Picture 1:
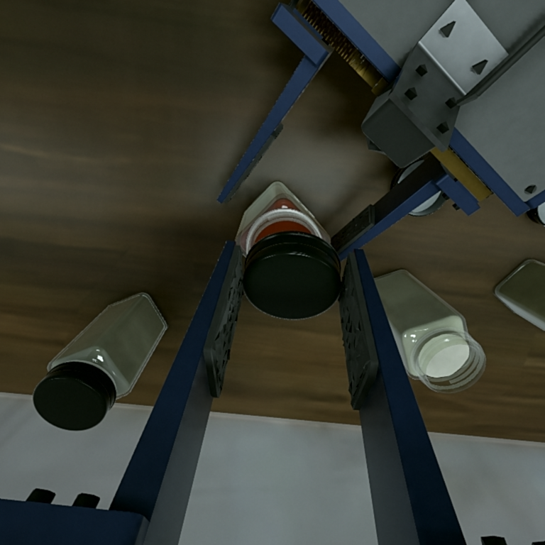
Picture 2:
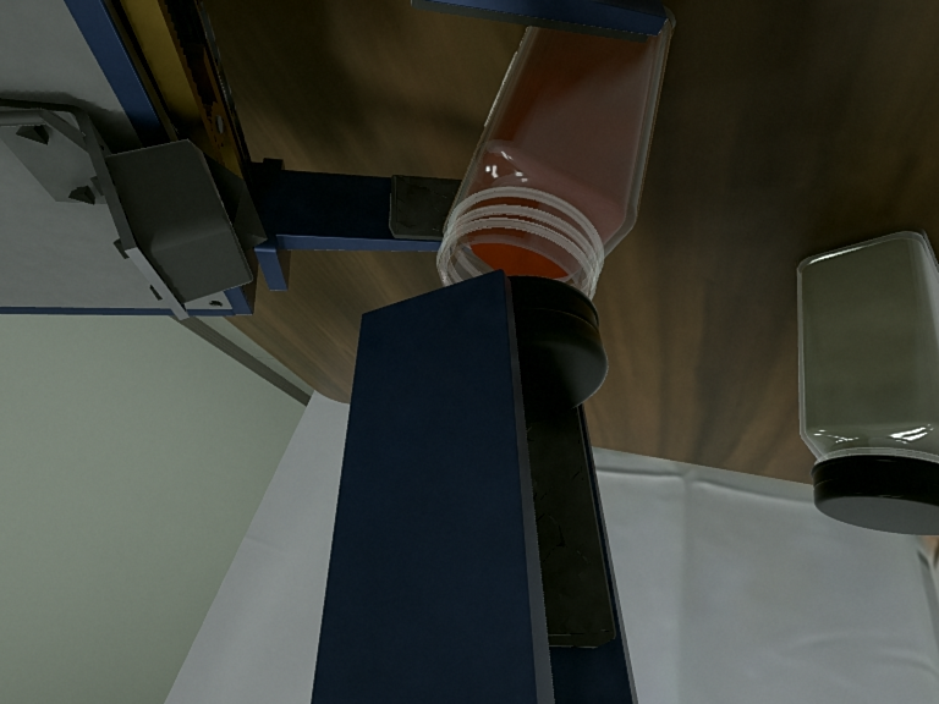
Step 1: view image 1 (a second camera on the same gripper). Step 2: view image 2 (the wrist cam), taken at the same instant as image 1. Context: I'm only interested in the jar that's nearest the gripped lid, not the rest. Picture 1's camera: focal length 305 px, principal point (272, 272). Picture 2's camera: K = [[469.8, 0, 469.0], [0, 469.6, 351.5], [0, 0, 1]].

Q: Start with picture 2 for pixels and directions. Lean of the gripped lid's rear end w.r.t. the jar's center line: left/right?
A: Right
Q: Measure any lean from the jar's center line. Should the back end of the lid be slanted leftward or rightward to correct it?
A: It should be slanted leftward.
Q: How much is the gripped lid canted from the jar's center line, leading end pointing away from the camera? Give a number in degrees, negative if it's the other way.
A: +7.3
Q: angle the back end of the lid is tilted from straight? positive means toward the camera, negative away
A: +7.3°
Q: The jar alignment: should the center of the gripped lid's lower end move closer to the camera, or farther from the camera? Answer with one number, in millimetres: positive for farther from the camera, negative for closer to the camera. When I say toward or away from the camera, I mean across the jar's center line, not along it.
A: +3.0
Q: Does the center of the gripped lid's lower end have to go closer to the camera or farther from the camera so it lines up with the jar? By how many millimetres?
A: 3.0 mm farther
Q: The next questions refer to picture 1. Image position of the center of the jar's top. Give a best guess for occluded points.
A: (285, 253)
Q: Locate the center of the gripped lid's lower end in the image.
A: (292, 269)
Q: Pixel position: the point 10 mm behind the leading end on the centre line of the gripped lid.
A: (291, 285)
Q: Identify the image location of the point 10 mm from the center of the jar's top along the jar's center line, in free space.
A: (287, 260)
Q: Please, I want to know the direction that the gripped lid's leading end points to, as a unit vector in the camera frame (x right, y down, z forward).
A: [0.08, -0.68, 0.72]
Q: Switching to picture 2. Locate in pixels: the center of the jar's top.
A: (509, 291)
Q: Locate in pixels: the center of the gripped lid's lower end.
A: (500, 338)
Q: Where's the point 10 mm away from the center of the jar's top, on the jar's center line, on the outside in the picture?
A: (498, 327)
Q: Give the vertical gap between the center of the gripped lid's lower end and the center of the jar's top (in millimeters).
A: 14.3
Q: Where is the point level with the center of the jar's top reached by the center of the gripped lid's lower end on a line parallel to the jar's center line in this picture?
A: (516, 285)
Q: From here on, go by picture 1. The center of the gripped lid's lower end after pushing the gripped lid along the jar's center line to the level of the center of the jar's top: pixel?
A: (289, 258)
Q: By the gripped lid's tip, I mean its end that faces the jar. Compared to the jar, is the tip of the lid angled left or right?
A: Right.
